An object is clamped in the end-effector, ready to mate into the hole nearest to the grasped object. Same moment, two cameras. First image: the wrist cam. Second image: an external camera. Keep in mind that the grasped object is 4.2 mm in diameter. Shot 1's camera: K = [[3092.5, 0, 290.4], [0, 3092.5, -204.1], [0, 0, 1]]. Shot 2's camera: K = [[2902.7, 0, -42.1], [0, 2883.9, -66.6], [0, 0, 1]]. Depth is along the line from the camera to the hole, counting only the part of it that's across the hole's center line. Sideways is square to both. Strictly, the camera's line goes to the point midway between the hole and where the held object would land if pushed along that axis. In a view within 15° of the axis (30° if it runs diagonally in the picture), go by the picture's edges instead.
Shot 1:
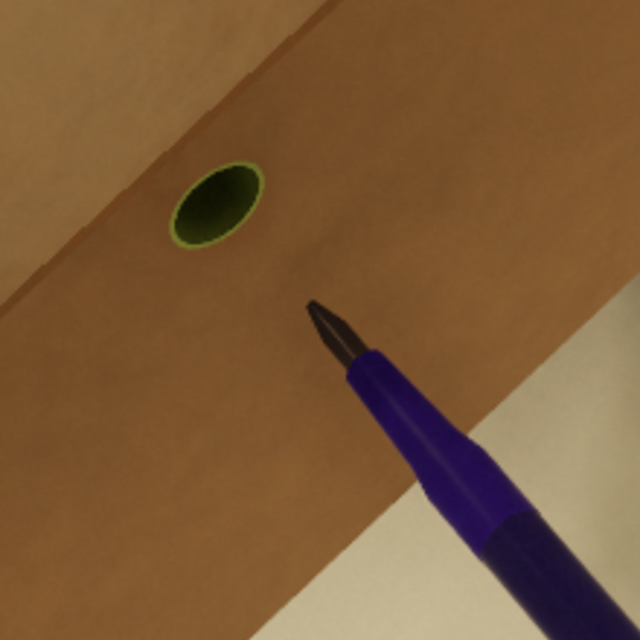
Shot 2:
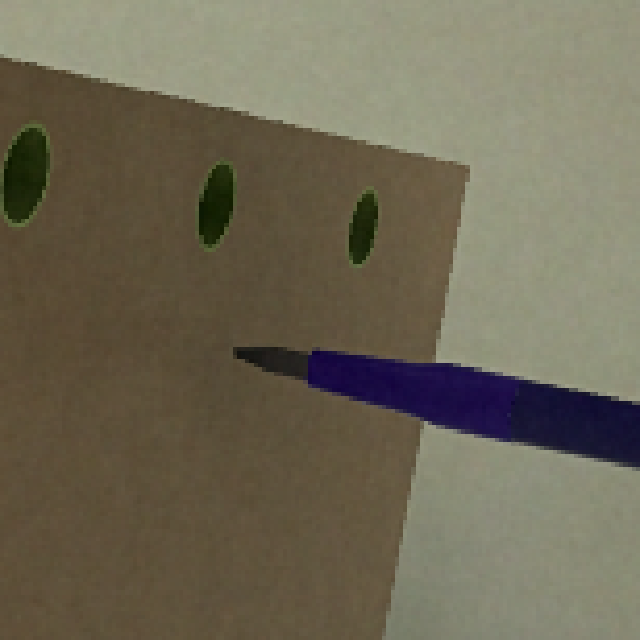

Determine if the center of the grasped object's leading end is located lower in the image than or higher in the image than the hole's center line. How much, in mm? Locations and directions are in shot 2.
9.3 mm lower

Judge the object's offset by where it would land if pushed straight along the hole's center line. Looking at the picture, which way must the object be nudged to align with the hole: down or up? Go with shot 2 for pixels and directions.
Up

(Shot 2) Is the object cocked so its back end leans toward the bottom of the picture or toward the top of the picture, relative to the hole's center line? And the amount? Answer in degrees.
1° up

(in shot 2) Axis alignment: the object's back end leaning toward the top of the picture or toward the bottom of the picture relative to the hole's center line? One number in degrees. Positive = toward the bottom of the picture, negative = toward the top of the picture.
-1

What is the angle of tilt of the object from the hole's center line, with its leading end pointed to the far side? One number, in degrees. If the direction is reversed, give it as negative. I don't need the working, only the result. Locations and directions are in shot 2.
0
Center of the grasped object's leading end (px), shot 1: (310, 304)
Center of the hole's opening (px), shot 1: (217, 205)
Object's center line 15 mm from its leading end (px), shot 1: (462, 481)
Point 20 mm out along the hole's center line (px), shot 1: (422, 448)
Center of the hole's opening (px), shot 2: (216, 205)
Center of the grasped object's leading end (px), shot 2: (235, 351)
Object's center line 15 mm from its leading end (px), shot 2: (452, 397)
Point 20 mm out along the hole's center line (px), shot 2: (503, 262)
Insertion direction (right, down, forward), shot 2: [-0.87, -0.14, 0.48]
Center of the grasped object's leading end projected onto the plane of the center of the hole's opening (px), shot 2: (189, 341)
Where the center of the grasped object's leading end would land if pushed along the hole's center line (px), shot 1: (279, 267)

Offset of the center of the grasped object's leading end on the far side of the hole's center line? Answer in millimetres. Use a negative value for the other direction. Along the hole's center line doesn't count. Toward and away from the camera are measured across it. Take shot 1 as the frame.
9.3
